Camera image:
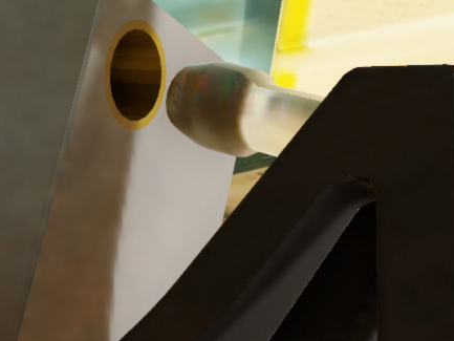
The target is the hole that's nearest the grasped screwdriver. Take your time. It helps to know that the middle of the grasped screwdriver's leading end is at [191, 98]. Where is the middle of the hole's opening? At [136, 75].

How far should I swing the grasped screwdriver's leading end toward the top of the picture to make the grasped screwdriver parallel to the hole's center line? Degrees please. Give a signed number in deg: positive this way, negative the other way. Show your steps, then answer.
Leading end at [191, 98]
10 mm back along its center line: [245, 112]
If it were straight, that would be at [259, 102]
The difference has a component of 10.7 px toward the bottom of the picture
At about 7.95 px/mm, that's 10.7 / 7.95 = 1.3 mm
Its back end leans asin(1.3 / 10) = 7° that way, so its leading end points toward the top of the picture
Answer: -7
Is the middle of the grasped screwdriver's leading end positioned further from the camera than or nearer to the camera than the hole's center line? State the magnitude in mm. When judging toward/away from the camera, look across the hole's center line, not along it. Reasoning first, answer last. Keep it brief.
Leading end at [191, 98], hole at [136, 75]
Gap along the axis ≈ 8.9 mm
Pushed straight in, it lands at [134, 95]
Its miss has a component of 1.1 px nearer to the camera
Scale that way ≈ 4.18 px/mm
Offset = 1.1 / 4.18 = 0.3 mm
Answer: Nearer, 0.3 mm
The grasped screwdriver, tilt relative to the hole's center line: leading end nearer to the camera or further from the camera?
Further
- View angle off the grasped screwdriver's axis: 44 degrees
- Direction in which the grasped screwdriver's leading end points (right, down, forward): [-0.72, -0.21, 0.66]
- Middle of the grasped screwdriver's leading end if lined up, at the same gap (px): [193, 77]
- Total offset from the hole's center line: 2.7 mm
